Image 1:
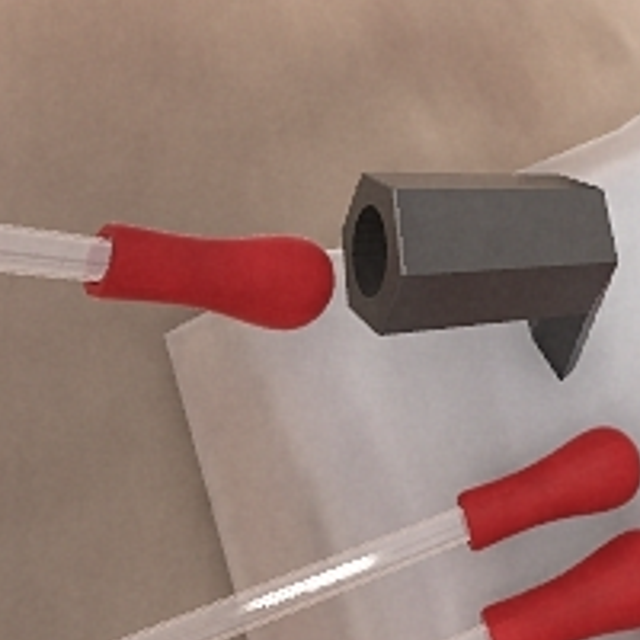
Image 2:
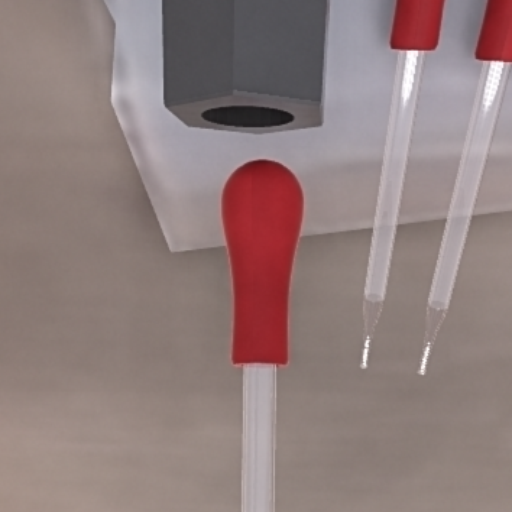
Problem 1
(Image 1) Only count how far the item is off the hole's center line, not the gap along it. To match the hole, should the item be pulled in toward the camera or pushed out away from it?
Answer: Pulled in
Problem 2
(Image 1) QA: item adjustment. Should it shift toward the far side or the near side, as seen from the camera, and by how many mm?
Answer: Near side, 3.3 mm
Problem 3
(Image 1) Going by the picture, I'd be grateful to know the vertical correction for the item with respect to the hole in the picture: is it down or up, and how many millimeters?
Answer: Up, 5.8 mm
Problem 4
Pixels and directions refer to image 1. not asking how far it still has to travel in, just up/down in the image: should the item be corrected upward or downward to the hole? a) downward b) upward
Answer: b
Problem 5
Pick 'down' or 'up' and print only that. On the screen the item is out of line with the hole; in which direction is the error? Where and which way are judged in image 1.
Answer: down
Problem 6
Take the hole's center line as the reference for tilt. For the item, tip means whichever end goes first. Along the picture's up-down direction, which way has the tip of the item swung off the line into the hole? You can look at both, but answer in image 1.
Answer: Downward
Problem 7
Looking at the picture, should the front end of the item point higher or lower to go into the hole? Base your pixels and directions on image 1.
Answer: higher
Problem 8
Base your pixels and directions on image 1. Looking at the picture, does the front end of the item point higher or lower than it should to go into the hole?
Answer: lower
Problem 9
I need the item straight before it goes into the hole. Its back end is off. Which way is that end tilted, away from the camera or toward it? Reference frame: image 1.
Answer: Toward the camera.
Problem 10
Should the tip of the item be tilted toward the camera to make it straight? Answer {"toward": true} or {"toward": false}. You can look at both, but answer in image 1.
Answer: {"toward": true}
